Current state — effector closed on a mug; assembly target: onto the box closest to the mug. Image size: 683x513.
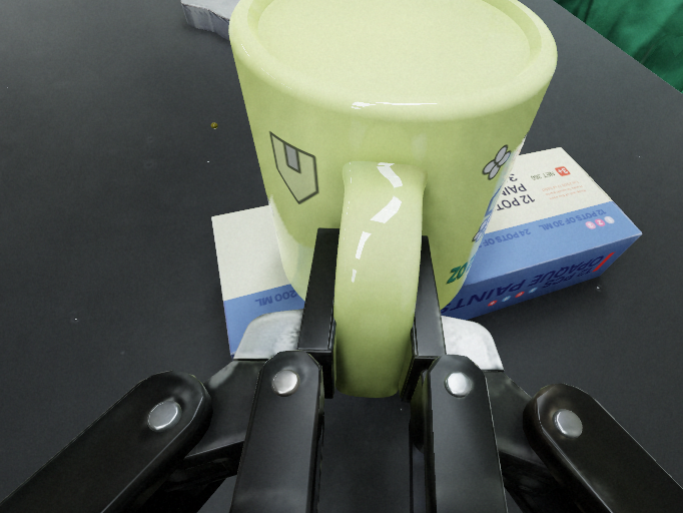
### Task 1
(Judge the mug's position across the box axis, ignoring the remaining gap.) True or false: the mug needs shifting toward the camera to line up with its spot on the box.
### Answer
False
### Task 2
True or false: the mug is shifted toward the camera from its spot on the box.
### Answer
True
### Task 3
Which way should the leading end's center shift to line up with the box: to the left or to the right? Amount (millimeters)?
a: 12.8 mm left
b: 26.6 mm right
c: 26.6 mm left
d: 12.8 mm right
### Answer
b
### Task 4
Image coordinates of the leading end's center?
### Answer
(376,244)
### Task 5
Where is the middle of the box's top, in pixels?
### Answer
(437,224)
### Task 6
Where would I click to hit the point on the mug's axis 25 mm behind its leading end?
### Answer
(379,206)
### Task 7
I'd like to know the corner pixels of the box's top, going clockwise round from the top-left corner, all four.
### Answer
(210,215), (562,145), (646,233), (229,356)
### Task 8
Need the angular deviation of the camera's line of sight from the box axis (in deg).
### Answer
42
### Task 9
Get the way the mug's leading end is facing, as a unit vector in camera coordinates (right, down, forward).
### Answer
[-0.07, 0.60, 0.80]
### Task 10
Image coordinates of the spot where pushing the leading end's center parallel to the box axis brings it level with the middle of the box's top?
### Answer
(376,245)
